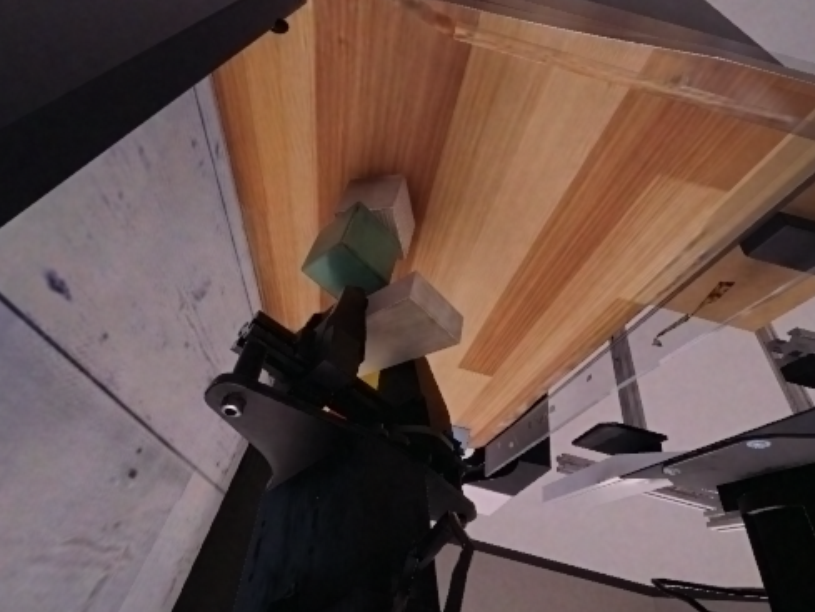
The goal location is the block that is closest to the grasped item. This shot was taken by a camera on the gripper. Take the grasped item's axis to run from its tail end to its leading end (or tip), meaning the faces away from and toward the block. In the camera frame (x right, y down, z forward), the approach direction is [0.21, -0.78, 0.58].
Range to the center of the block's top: 16.1 cm
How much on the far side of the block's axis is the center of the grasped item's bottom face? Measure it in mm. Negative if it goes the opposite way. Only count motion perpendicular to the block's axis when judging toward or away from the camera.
15
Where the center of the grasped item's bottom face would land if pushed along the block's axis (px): (370, 311)
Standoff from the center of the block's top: 11 mm
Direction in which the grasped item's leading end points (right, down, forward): [0.22, -0.78, 0.59]
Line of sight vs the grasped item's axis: 55°
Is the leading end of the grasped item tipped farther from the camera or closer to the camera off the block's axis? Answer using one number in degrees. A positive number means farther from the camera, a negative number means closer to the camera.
0
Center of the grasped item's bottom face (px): (364, 329)
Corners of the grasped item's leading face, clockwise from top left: (287, 338), (416, 269), (464, 316), (330, 367)
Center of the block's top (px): (343, 278)
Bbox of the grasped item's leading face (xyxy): [287, 269, 464, 367]
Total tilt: 1°
